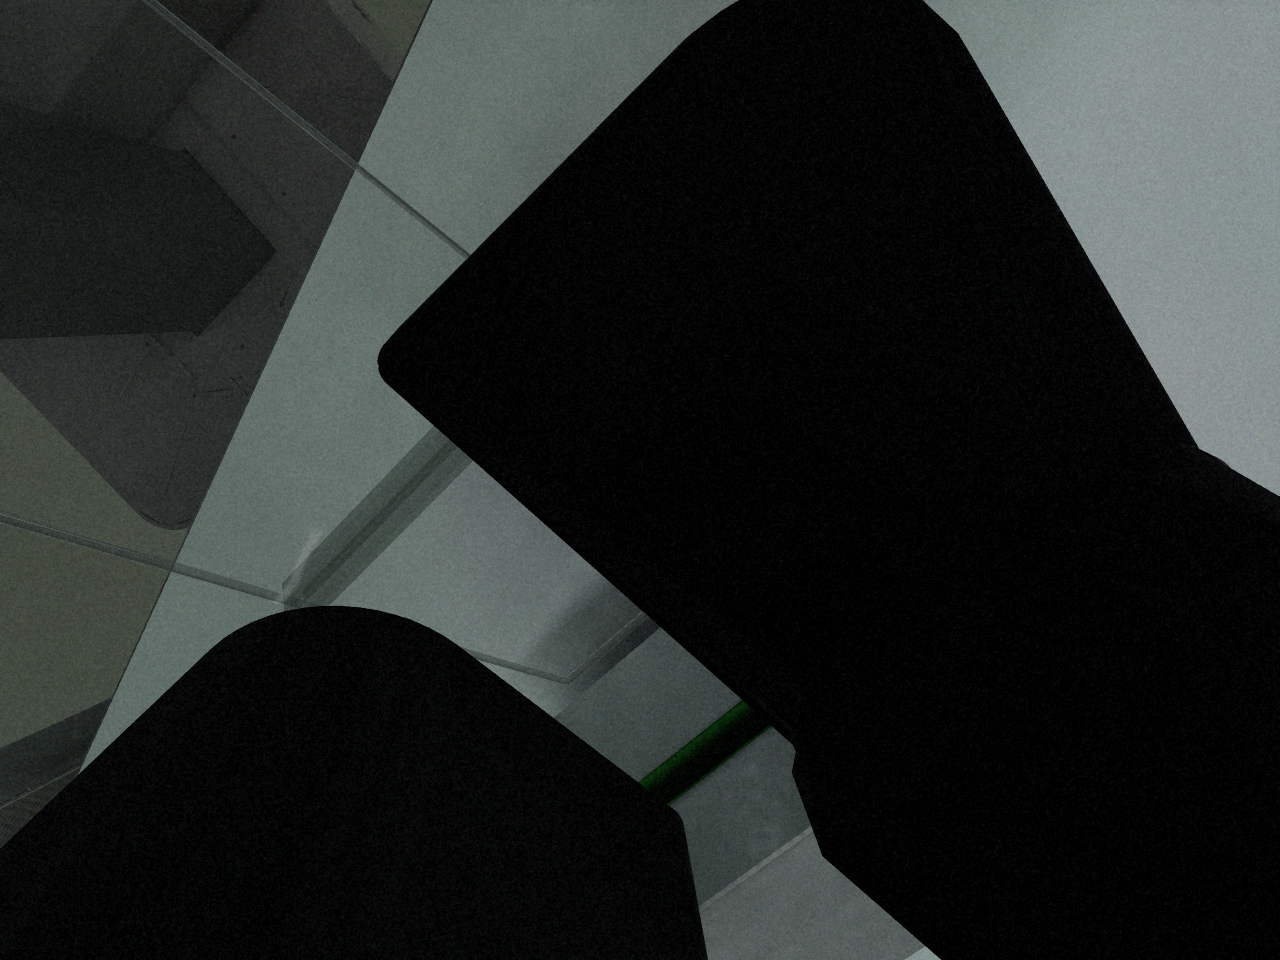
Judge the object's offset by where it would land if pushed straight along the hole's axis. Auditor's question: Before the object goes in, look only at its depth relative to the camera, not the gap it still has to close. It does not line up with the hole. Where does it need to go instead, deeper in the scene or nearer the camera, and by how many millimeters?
Deeper in the scene, 3 mm

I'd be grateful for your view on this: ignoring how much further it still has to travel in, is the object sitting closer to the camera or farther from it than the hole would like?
closer

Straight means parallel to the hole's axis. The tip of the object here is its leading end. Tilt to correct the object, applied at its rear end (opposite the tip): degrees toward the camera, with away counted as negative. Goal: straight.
-15.7°

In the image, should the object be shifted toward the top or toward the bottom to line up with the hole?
Toward the bottom

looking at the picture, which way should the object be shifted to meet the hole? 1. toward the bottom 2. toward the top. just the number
1

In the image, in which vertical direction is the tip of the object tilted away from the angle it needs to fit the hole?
Up

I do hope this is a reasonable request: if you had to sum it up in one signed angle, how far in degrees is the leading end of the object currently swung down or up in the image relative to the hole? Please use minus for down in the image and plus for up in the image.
+9.0°
